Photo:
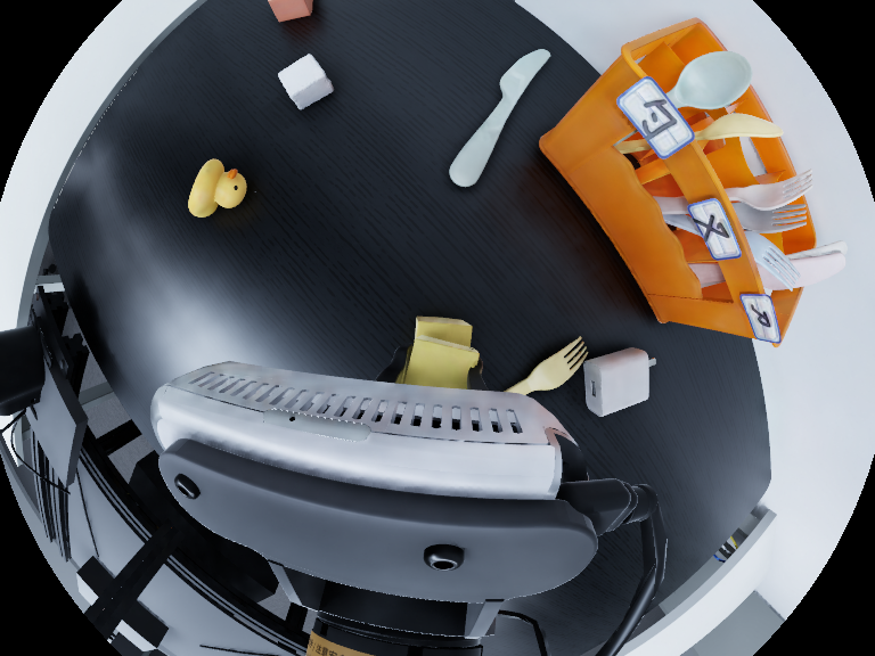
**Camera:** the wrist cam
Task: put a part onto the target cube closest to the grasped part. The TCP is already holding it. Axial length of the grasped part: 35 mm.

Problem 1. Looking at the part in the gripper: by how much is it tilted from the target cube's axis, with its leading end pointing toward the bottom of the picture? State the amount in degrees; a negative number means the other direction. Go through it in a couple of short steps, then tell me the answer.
Leading end at (441, 367)
30 mm back along its center line: (440, 377)
If it were straight, that would be at (446, 382)
The difference has a component of 5.8 px toward the top of the picture
At about 1.84 px/mm, that's 5.8 / 1.84 = 3.2 mm
Its back end leans asin(3.2 / 30) = 6° that way, so its leading end points toward the bottom of the picture
So: 6
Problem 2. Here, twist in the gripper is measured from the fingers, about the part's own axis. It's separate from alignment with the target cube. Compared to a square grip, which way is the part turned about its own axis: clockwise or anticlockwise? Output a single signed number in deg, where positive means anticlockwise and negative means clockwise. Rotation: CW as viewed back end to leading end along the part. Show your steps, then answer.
Across its leading end, its midline runs from (414, 360) to (468, 374)
Square in the fingers, that would run from (413, 364) to (469, 370)
So it's rolled about 9° clockwise
So: -9
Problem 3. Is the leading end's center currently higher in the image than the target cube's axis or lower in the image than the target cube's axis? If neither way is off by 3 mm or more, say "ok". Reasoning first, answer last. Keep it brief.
Leading end at (441, 367), target cube at (442, 350)
Gap along the axis ≈ 4.7 mm
Pushed straight on, it lands at (441, 365)
Its miss has a component of 15.2 px toward the bottom of the picture
Scale that way ≈ 1.57 px/mm
Offset = 15.2 / 1.57 = 9.7 mm
So: lower
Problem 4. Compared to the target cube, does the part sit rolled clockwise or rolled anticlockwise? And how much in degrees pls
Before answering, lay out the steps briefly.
Across its leading end, its midline runs from (414, 360) to (468, 374)
Matched to the target cube, that would run from (413, 364) to (469, 370)
So it's rolled about 8° clockwise
So: 8 degrees clockwise
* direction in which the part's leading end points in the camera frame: [0.03, -0.03, 1.00]
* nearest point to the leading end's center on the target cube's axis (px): (443, 352)
